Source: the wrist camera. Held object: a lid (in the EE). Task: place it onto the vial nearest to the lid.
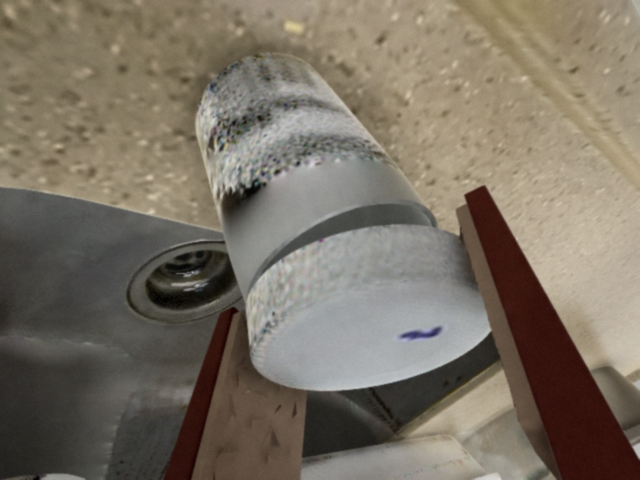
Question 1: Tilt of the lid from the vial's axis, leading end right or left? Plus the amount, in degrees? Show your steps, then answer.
Leading end at [364, 296]
10 mm back along its center line: [376, 347]
If it were straight, that would be at [389, 342]
The difference has a component of 13.3 px left
At about 5.88 px/mm, that's 13.3 / 5.88 = 2.3 mm
Its back end leans asin(2.3 / 10) = 13° that way, so its leading end points right
Answer: right, 13 degrees
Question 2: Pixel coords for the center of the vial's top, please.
[346, 275]
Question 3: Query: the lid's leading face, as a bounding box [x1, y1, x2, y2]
[245, 223, 481, 346]
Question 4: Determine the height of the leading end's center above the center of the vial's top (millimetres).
5.4 mm
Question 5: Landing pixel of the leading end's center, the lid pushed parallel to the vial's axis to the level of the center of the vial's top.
[352, 272]
